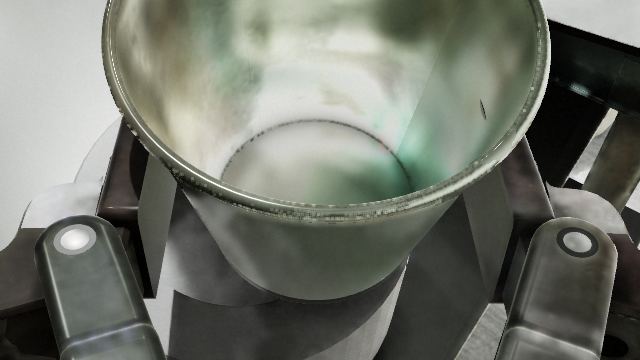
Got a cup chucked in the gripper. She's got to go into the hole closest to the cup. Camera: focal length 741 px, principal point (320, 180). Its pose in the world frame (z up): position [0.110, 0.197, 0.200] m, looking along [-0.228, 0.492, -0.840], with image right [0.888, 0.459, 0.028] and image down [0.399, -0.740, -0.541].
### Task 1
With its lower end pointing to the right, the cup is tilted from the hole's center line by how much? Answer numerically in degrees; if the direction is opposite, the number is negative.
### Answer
0
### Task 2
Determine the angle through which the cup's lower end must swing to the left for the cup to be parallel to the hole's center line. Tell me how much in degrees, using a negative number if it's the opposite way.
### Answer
0
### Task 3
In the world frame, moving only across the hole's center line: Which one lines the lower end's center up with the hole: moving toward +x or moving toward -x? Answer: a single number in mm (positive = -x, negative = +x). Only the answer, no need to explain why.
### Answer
+18
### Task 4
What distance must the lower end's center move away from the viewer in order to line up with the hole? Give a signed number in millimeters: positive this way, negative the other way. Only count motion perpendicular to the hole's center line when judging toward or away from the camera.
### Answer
+7
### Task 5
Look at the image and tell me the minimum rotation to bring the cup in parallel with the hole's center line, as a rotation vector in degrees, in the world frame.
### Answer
[-2, -1, 0]
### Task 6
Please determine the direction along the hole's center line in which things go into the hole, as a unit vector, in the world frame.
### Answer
[0.00, 0.00, -1.00]
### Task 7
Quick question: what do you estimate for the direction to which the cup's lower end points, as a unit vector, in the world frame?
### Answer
[-0.02, 0.03, -1.00]
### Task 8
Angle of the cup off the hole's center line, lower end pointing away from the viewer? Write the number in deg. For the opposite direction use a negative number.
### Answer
+2
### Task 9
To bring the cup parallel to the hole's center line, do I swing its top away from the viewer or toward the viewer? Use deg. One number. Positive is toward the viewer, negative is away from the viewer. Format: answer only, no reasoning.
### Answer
-2
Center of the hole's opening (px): (242, 200)
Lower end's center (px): (315, 209)
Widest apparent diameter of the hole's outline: 226 px
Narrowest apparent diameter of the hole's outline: 192 px
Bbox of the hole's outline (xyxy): [128, 111, 354, 305]
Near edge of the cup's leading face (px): (321, 306)
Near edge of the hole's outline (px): (243, 305)
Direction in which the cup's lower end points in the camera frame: [-0.03, 0.50, 0.86]
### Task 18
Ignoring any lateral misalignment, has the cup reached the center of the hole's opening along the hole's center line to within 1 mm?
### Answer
No
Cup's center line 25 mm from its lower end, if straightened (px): (317, 146)
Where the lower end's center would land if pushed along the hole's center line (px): (314, 224)
